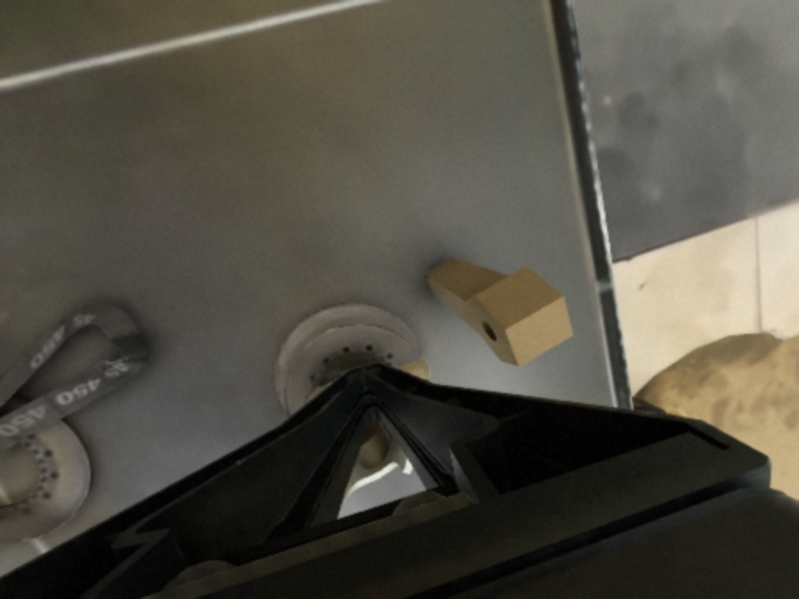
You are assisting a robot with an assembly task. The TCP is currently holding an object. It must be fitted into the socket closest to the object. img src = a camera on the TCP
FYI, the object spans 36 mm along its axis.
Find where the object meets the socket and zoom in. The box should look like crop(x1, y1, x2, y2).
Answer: crop(380, 250, 540, 410)
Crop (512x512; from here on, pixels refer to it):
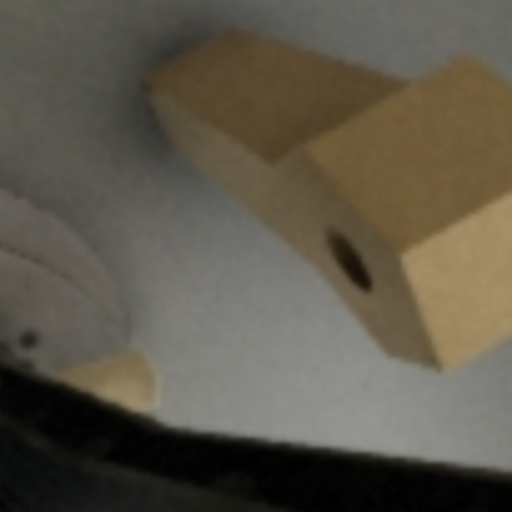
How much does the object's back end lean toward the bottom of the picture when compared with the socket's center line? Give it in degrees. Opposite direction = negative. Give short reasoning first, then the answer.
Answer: Leading end at (151, 377)
10 mm back along its center line: (71, 403)
If it were straight, that would be at (77, 419)
The difference has a component of 16.9 px toward the top of the picture
At about 8.87 px/mm, that's 16.9 / 8.87 = 1.9 mm
Its back end leans asin(1.9 / 10) = 11° that way, so its leading end points toward the bottom of the picture
Final answer: -11
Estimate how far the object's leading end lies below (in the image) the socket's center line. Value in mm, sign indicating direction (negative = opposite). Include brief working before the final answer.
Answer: Leading end at (151, 377), socket at (347, 258)
Gap along the axis ≈ 27.6 mm
Pushed straight in, it lands at (351, 263)
Its miss has a component of 6.0 px toward the bottom of the picture
Scale that way ≈ 8.67 px/mm
Offset = 6.0 / 8.67 = 0.7 mm
Final answer: 0.7
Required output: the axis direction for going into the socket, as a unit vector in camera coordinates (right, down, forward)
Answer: [0.87, -0.49, 0.04]
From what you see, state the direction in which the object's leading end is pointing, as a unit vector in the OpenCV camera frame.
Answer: [0.95, -0.24, 0.21]
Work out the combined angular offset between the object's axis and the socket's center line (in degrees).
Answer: 18°
